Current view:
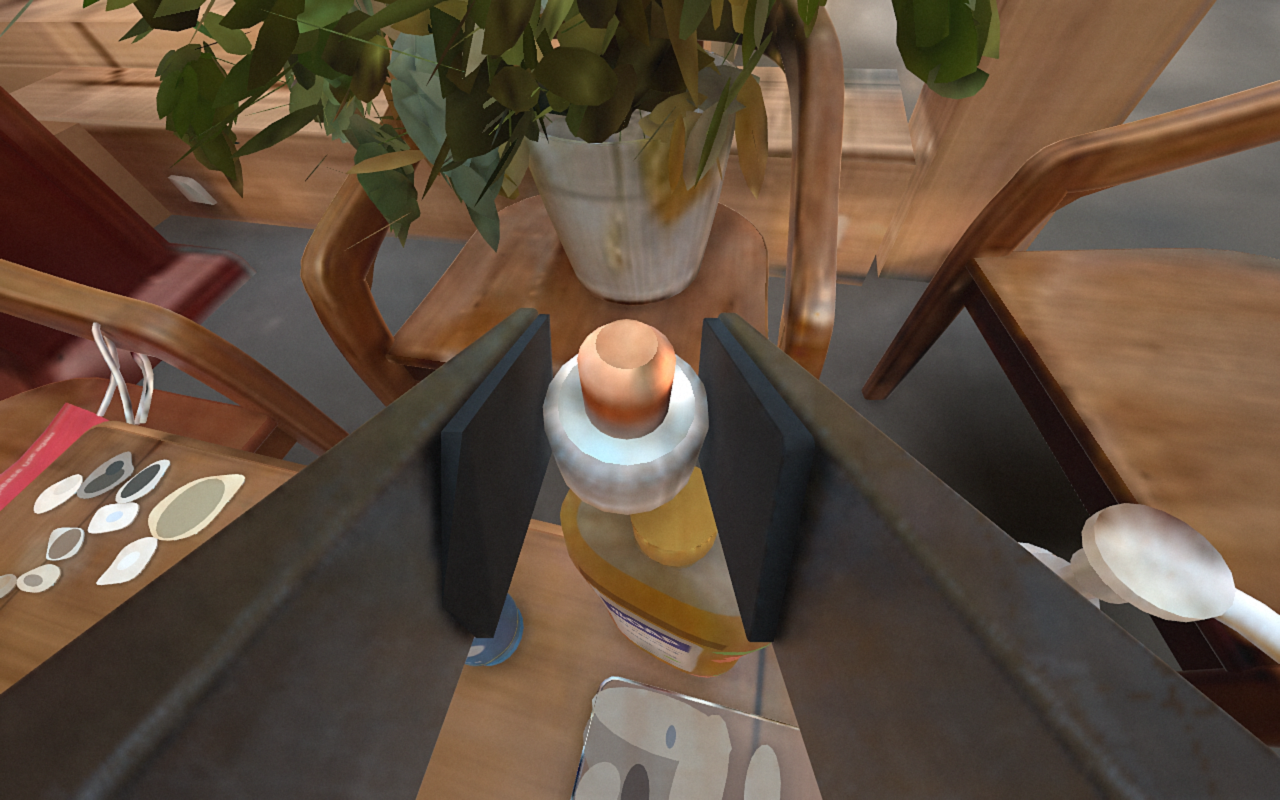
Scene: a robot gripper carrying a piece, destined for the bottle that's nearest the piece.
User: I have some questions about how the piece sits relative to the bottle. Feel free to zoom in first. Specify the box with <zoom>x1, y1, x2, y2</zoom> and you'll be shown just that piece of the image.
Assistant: <zoom>480, 360, 830, 710</zoom>
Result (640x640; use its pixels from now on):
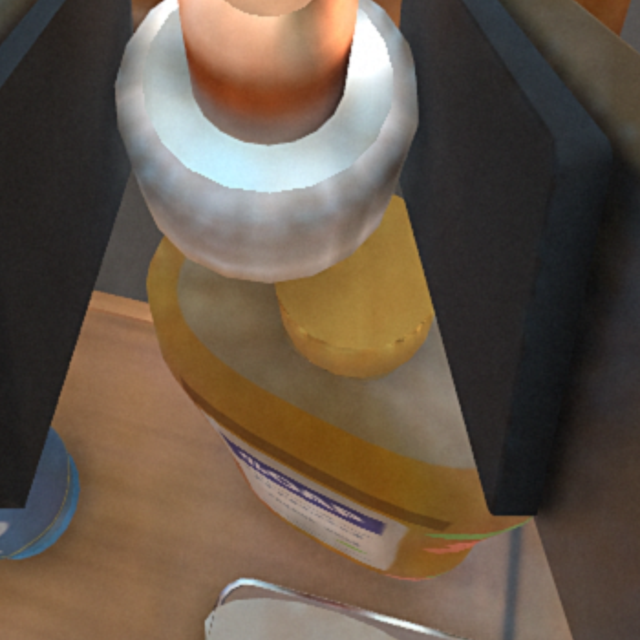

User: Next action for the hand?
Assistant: Swing the piece's back end 5° left and 5° farther from the camera, pivoting on its leading end. Shift the piece 10.3 mm right and 3.3 mm closer to the camera. Then guide it straight on.

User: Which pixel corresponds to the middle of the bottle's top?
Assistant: (356, 262)

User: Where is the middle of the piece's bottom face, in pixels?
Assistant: (268, 154)

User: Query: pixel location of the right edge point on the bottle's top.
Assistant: (442, 255)

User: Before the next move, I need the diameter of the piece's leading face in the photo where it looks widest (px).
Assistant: 258 px

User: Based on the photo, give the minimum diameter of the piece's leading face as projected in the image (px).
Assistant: 235 px

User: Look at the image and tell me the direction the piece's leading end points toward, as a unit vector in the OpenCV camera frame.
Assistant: [-0.03, 0.50, 0.86]

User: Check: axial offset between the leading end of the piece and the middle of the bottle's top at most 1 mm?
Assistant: no

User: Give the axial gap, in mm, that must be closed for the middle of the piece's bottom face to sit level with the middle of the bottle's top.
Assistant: 28.7 mm

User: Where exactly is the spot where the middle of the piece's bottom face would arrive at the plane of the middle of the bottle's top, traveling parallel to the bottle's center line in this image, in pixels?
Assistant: (285, 247)

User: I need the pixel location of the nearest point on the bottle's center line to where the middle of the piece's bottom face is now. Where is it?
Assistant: (357, 171)

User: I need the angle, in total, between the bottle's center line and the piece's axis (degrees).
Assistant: 7°
